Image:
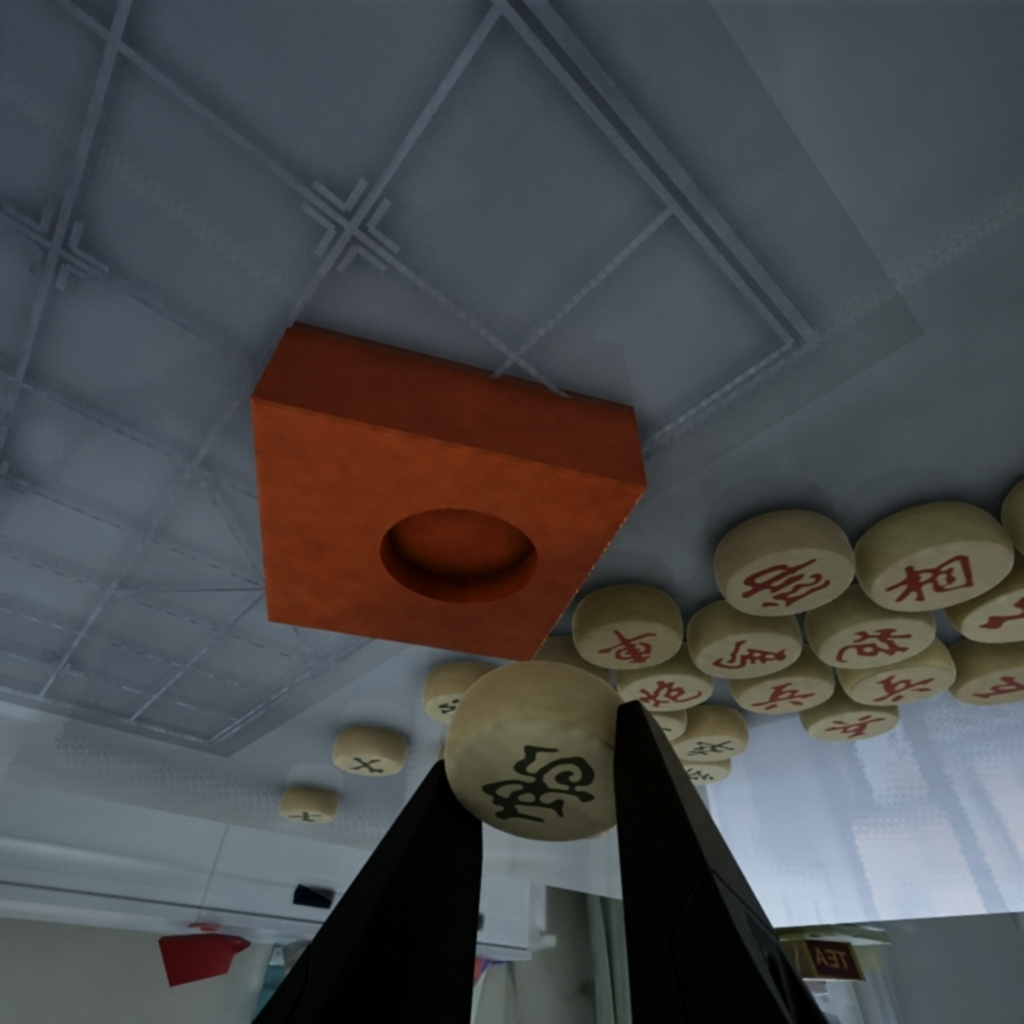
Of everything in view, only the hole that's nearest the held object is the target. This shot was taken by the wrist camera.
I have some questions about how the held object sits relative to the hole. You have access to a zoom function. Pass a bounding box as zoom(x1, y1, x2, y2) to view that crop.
zoom(280, 420, 770, 910)
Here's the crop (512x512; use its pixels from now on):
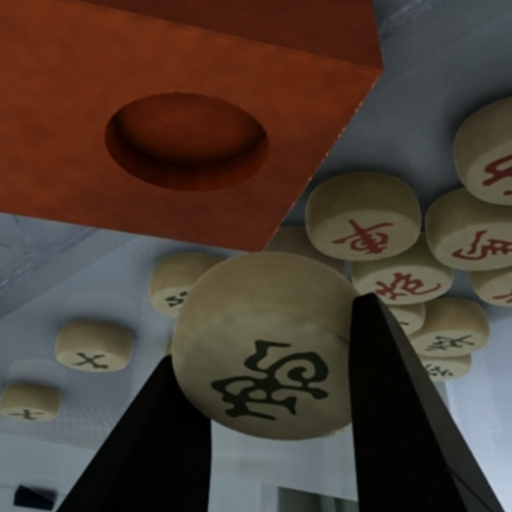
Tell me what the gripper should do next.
Tilt the held object's rear end 7 degrees to the right and 19 degrees away from the viewer, pivoting on its leading end. Move the held object 2.04 cm to the left and 0.22 cm toward the viewer. Then slide it straight in.
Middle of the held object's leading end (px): (277, 318)
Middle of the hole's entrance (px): (187, 147)
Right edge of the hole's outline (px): (269, 151)
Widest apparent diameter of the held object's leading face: 187 px
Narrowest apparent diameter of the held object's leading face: 129 px
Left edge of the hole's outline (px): (104, 142)
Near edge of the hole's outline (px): (184, 92)
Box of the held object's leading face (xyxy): [186, 248, 372, 379]
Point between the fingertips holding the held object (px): (278, 331)
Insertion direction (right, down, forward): [0.03, -0.75, 0.66]
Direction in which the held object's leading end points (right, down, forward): [0.13, -0.48, 0.87]
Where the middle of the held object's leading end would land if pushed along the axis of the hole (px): (276, 157)
